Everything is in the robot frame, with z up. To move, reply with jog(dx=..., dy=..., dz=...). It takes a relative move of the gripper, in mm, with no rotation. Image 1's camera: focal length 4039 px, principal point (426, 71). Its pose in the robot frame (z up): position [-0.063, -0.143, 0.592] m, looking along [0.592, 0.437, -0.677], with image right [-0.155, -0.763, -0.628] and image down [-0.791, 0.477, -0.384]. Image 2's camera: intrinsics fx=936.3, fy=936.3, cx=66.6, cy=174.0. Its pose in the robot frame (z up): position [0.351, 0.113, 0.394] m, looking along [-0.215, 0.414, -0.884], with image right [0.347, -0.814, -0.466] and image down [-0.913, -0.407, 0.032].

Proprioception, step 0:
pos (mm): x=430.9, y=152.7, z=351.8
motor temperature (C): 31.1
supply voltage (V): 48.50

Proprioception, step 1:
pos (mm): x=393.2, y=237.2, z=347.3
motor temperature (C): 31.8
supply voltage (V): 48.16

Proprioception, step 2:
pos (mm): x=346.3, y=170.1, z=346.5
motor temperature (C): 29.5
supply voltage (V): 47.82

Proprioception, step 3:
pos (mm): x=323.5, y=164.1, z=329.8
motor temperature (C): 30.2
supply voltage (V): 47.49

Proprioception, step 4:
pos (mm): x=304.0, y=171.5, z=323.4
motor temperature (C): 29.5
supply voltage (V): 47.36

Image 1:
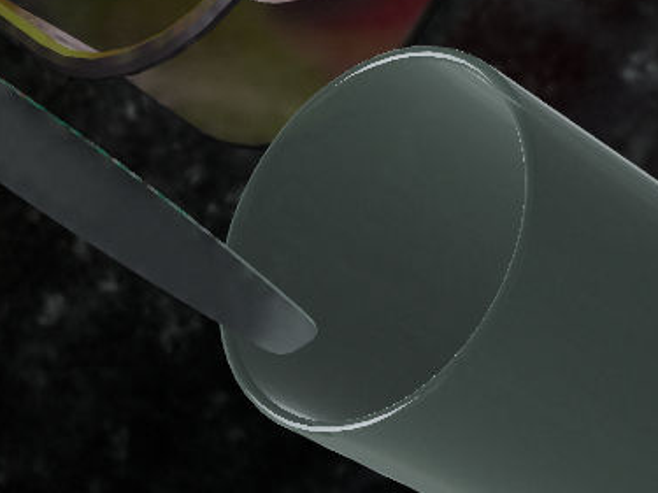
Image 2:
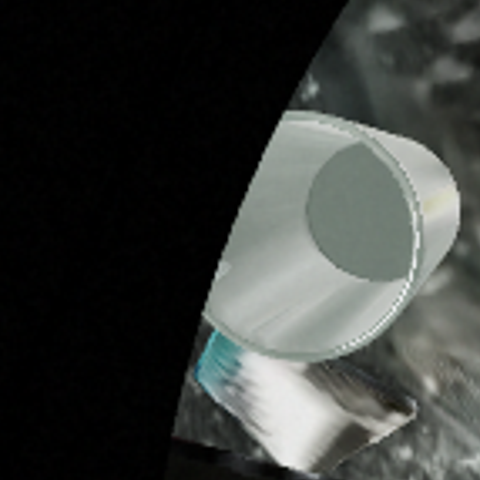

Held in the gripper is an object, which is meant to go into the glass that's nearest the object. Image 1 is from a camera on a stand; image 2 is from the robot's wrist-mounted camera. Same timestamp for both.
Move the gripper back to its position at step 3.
jog(dx=19.5, dy=-7.4, dz=6.4)

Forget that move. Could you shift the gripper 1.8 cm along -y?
jog(dx=0.0, dy=-18.0, dz=0.0)

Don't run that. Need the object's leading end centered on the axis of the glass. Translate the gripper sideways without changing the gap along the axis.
jog(dx=14.1, dy=-14.7, dz=0.0)
